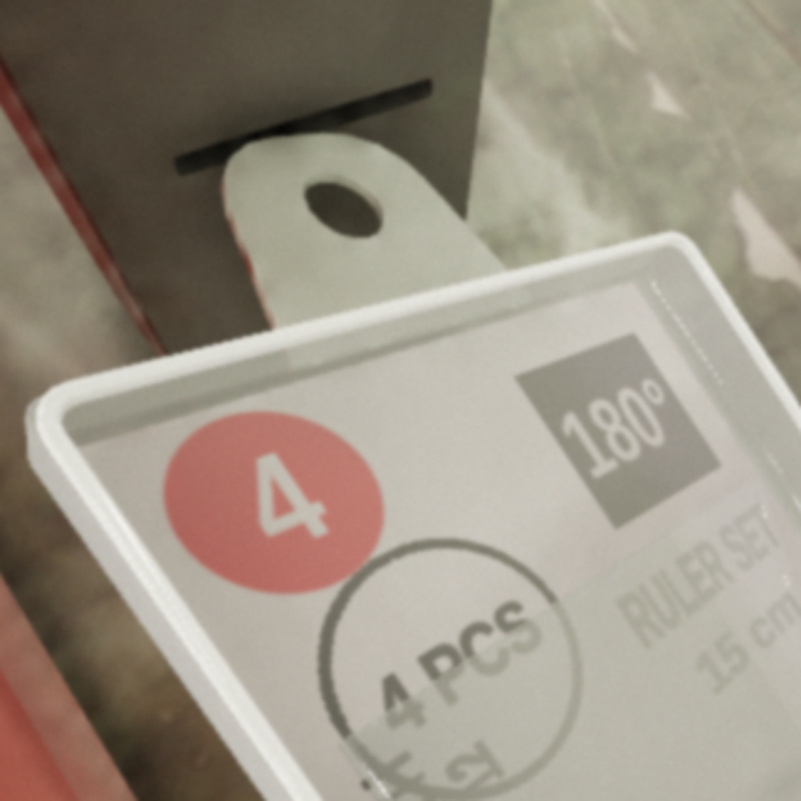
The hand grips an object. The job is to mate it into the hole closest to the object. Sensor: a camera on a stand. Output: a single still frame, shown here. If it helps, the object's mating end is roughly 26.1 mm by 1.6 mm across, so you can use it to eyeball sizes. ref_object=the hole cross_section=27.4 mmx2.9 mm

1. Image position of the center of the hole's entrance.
(312, 124)
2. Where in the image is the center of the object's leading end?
(297, 139)
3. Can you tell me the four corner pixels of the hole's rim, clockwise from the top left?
(171, 157), (432, 76), (431, 96), (179, 177)
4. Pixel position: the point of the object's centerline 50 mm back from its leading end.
(584, 572)
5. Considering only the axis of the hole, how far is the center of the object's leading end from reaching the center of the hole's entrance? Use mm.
3.5 mm
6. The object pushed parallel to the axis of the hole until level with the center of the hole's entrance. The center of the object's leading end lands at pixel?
(276, 108)
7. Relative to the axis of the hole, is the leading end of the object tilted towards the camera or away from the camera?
Towards
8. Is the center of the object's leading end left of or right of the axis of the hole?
Left
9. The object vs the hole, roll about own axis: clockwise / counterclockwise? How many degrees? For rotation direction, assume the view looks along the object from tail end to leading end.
Clockwise, 18°
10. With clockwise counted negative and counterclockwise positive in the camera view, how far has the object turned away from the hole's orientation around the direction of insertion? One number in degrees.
-18°
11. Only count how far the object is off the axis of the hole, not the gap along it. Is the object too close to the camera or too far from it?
Too close
